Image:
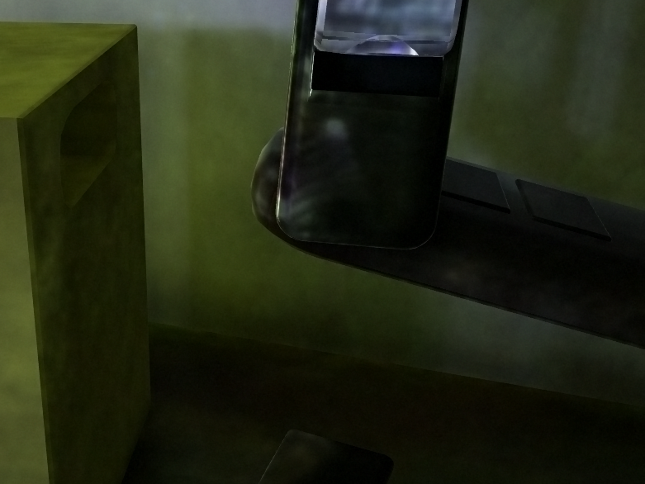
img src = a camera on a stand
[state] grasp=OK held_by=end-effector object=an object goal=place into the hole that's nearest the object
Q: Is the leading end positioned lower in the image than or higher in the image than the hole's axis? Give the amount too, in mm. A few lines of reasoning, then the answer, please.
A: Leading end at (256, 166), hole at (91, 138)
Gap along the axis ≈ 29.1 mm
Pushed straight in, it lands at (76, 160)
Its miss has a component of 22.2 px toward the bottom of the picture
Scale that way ≈ 6.1 px/mm
Offset = 22.2 / 6.1 = 3.6 mm
=> 3.6 mm lower
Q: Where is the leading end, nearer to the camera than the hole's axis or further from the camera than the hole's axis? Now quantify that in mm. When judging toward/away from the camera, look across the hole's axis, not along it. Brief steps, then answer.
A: Leading end at (256, 166), hole at (91, 138)
Gap along the axis ≈ 29.1 mm
Pushed straight in, it lands at (76, 160)
Its miss has a component of 14.3 px nearer to the camera
Scale that way ≈ 1.59 px/mm
Offset = 14.3 / 1.59 = 9.0 mm
=> 9.0 mm nearer
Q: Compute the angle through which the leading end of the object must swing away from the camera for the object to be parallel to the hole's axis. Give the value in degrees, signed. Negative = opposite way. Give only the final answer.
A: 4
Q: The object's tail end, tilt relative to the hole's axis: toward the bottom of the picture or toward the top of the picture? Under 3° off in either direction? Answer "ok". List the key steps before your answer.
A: Leading end at (256, 166)
50 mm back along its center line: (563, 252)
If it were straight, that would be at (584, 178)
The difference has a component of 74.9 px toward the bottom of the picture
At about 6.51 px/mm, that's 74.9 / 6.51 = 11.5 mm
Its tail end leans asin(11.5 / 50) = 13° that way, so its leading end points toward the top of the picture
=> down
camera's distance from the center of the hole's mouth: 17.1 cm
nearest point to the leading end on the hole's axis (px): (262, 144)
